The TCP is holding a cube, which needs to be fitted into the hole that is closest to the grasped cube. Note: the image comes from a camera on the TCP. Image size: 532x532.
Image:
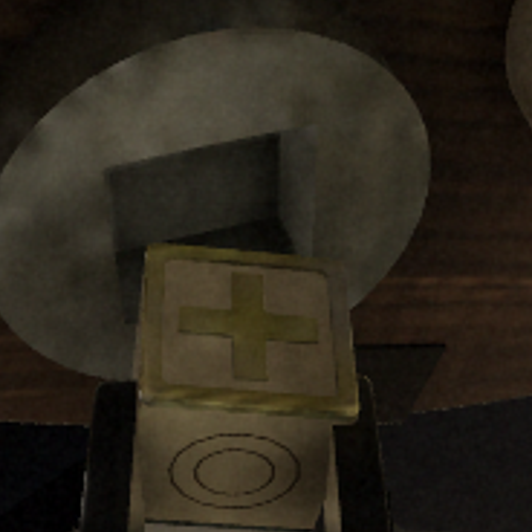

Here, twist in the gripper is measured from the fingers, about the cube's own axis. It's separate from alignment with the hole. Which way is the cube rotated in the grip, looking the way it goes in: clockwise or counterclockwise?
clockwise
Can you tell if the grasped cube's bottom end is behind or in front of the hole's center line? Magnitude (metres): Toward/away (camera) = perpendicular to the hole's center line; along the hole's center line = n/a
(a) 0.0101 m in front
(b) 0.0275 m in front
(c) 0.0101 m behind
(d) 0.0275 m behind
c
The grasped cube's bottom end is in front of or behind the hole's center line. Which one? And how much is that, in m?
0.0101 m behind
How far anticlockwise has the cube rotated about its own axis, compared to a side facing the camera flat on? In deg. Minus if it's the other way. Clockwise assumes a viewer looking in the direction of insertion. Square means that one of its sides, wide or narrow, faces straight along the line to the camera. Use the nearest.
-9
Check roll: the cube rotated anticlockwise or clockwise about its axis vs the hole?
Clockwise
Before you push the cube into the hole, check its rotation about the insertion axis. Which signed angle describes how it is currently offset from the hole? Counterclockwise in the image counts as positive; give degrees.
-9°
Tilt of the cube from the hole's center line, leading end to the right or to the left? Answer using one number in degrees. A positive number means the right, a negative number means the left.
15
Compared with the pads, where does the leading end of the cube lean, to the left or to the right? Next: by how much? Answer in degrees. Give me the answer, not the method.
0°
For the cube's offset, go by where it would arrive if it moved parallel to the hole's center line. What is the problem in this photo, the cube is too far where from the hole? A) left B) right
A
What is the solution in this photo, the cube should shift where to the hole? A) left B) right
B
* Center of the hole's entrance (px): (216, 229)
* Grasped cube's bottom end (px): (231, 319)
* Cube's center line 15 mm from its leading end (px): (233, 394)
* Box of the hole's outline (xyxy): [102, 123, 317, 326]
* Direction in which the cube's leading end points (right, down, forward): [0.01, -0.81, 0.58]
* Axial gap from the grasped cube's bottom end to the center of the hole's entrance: 0.0095 m
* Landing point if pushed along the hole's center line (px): (214, 277)
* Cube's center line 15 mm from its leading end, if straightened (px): (260, 390)
